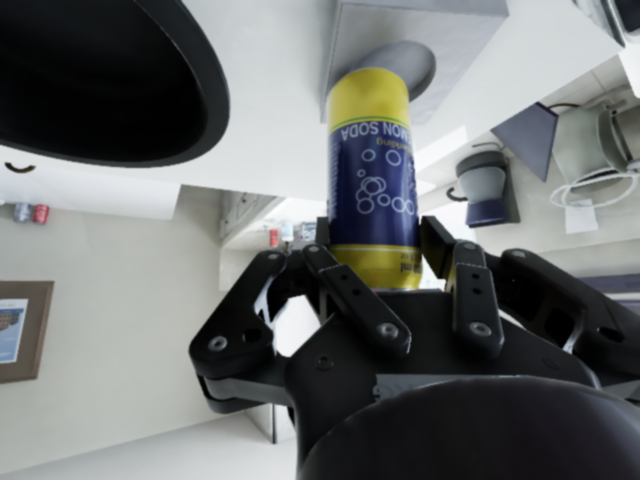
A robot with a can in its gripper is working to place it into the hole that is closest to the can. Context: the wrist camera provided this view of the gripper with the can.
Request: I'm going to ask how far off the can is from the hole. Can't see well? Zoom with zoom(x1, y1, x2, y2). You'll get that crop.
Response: zoom(260, 0, 640, 380)
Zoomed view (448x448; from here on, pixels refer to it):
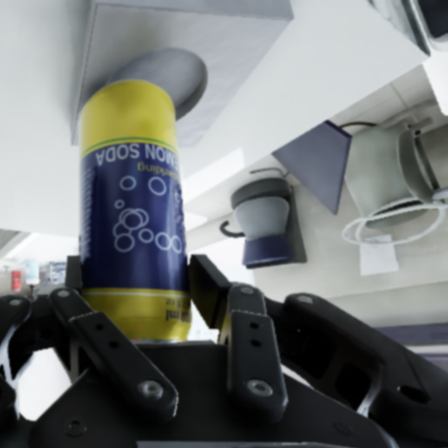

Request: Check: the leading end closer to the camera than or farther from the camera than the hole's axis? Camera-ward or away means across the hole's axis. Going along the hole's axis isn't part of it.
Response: Farther

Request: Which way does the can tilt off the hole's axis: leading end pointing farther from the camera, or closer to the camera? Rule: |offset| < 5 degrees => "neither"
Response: neither

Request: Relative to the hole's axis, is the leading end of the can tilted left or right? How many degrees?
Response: 3 degrees right

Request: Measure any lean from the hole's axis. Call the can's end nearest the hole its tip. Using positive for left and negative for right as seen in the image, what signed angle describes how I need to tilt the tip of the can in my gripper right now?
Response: 3°
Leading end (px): [125, 112]
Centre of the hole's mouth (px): [152, 96]
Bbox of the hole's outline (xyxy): [100, 47, 208, 131]
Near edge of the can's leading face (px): [119, 78]
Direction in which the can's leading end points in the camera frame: [0.01, -0.97, 0.24]
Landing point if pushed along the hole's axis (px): [124, 106]
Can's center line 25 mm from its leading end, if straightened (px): [129, 147]
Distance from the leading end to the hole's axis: 17.4 mm
